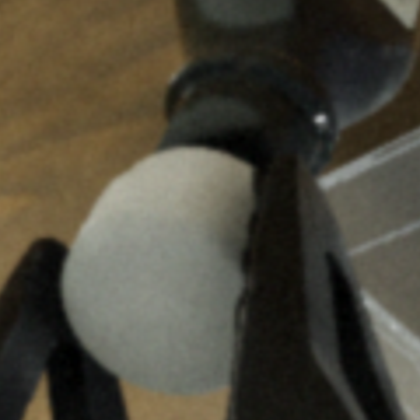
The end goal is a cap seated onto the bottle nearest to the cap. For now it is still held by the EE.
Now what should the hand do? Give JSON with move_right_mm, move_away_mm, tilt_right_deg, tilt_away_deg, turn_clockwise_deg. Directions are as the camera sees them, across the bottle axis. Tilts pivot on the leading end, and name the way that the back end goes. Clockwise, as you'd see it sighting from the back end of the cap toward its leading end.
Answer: {"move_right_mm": 0.5, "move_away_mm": -0.8, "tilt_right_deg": 2, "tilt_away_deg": 23, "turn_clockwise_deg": 0}
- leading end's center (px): (200, 235)
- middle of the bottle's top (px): (221, 193)
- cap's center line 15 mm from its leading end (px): (175, 287)
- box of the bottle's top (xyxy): [148, 136, 297, 244]
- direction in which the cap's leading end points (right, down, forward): [0.28, -0.48, 0.83]
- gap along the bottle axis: 8.2 mm
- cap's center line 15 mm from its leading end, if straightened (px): (167, 315)
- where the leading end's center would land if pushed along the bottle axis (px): (217, 195)
